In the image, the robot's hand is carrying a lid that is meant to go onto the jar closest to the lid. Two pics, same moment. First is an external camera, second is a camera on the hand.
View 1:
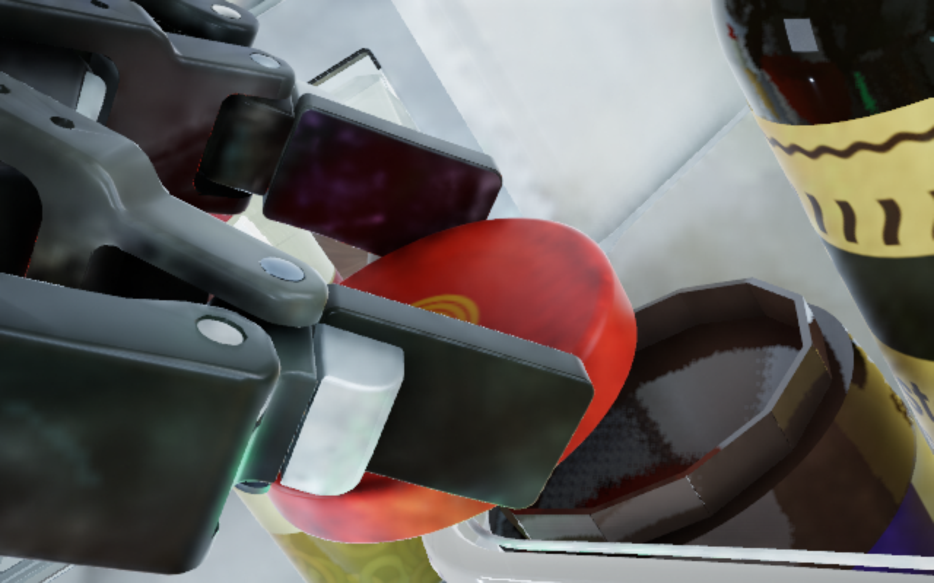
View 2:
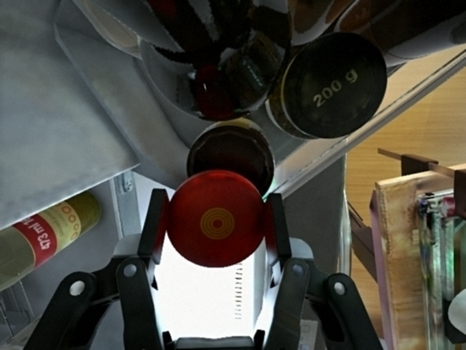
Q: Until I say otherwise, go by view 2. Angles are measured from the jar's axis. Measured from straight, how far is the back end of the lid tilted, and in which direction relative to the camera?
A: 7.0°, toward the camera
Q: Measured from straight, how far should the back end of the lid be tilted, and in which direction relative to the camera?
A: 7.0°, away from the camera
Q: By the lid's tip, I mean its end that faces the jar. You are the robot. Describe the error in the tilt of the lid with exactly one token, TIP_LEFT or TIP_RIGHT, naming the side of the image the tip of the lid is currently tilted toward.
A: TIP_LEFT
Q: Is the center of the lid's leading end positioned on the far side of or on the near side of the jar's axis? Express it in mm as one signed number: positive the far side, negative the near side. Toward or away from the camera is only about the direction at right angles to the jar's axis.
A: 26.8
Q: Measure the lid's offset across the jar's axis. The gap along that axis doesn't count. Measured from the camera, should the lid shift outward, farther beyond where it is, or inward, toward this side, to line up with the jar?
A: Inward
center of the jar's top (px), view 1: [639, 387]
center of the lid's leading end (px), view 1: [446, 391]
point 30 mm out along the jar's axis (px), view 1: [547, 231]
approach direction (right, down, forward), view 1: [0.50, 0.80, 0.34]
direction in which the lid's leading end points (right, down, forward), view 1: [0.41, 0.76, 0.50]
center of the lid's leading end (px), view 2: [217, 216]
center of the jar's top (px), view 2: [228, 173]
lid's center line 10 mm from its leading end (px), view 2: [217, 223]
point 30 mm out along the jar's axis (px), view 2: [222, 187]
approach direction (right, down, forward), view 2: [0.09, -0.28, 0.96]
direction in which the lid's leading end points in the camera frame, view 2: [-0.08, -0.21, 0.97]
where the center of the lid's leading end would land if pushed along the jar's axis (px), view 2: [220, 207]
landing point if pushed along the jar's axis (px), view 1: [489, 456]
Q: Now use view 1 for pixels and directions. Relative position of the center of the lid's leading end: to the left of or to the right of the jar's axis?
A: left
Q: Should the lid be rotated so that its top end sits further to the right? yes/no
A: no
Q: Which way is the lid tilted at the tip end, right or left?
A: Left
